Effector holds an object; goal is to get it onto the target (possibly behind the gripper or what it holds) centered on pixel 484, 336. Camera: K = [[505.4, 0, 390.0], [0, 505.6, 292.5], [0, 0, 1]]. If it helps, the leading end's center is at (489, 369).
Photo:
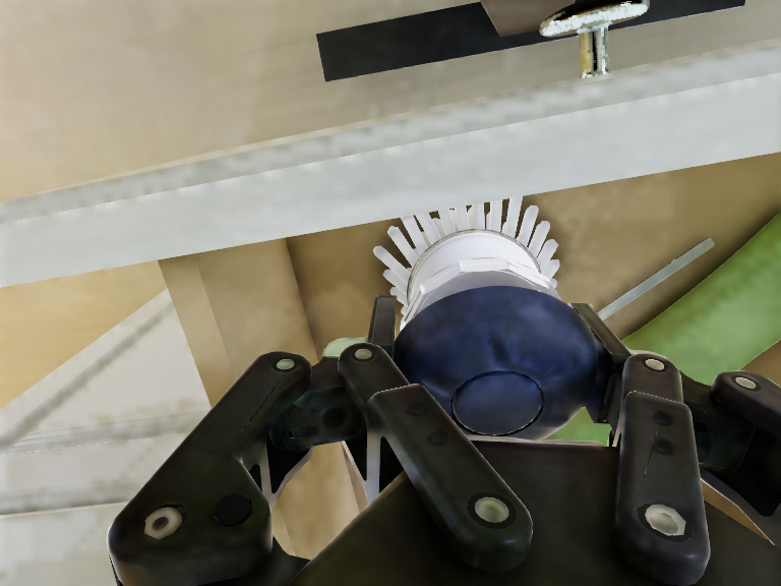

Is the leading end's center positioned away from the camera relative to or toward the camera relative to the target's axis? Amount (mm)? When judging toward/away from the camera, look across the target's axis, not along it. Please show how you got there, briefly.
Leading end at (489, 369), target at (484, 336)
Gap along the axis ≈ 15.3 mm
Pushed straight on, it lands at (484, 345)
Its miss has a component of 9.7 px away from the camera
Scale that way ≈ 2.86 px/mm
Offset = 9.7 / 2.86 = 3.4 mm
=> 3.4 mm away

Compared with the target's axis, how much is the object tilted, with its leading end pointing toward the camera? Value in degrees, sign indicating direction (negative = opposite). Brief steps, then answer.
If it were straight, the object would be seen about 30° from end-on
It's seen about 44° from end-on
Its tail end leans 44 - 30 = 14° away from the camera, so its leading end points toward the camera
=> 14

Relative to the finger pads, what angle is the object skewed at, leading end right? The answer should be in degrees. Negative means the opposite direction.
0
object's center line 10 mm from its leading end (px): (495, 395)
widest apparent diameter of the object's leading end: 210 px
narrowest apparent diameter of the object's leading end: 151 px
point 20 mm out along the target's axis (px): (491, 367)
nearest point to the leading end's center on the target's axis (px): (489, 359)
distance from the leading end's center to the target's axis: 3.4 mm
